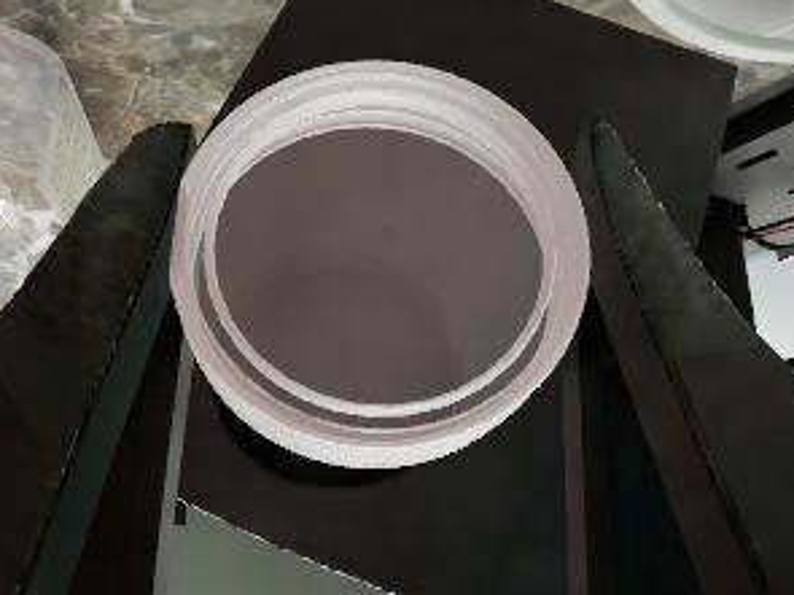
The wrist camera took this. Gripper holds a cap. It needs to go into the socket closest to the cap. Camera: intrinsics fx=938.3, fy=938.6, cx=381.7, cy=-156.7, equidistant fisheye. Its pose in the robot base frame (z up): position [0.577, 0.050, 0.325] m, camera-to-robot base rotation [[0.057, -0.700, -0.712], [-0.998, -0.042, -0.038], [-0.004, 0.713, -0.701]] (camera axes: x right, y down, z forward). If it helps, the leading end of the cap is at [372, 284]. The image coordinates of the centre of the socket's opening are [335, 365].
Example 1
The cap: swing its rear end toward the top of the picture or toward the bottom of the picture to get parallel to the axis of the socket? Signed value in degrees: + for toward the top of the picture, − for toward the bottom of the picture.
+1
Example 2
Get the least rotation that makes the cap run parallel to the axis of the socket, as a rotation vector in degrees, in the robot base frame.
[0, 1, 1]
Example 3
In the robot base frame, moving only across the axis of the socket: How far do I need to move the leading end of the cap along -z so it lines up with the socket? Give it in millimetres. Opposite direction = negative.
+4.3
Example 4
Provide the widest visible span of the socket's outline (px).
256 px
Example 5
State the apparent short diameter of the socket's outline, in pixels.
236 px
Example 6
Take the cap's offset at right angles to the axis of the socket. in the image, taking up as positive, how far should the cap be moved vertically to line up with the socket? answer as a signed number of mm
+4.3 mm
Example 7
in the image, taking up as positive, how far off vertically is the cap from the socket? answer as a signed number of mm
-4.3 mm
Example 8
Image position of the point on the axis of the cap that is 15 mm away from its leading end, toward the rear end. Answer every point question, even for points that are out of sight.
[382, 240]
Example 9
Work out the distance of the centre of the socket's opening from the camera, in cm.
16.5 cm
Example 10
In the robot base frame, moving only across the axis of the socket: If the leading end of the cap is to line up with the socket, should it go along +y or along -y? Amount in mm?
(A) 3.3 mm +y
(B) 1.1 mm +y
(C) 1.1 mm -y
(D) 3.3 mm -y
A
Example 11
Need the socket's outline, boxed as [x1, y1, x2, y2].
[206, 250, 462, 487]
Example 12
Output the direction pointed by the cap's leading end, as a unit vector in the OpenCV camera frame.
[-0.07, 0.69, 0.72]
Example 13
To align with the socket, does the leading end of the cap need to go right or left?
Left
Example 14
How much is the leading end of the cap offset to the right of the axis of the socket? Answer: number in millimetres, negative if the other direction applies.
+3.3
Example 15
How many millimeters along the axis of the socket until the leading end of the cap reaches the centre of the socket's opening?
Unclear when looking along the axis: about 48 to 65 mm. A look from the side would help.
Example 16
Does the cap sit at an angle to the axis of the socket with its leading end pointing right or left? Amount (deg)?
Left, 1°
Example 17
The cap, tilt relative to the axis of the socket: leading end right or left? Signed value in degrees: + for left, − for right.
+1
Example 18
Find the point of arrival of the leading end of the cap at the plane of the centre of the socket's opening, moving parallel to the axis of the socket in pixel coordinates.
[354, 390]
